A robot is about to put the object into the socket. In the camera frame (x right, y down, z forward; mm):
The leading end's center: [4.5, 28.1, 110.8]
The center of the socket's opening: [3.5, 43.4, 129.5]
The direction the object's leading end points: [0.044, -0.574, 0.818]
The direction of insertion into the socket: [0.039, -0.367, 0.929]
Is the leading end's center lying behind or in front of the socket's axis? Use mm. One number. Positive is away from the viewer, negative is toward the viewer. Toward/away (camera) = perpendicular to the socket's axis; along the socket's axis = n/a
-21.1
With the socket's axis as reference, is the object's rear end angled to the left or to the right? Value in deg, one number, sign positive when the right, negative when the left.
0
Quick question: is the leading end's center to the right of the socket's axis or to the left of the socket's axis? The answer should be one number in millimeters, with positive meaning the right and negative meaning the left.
1.6
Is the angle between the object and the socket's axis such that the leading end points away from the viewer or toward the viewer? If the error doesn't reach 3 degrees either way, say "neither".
toward
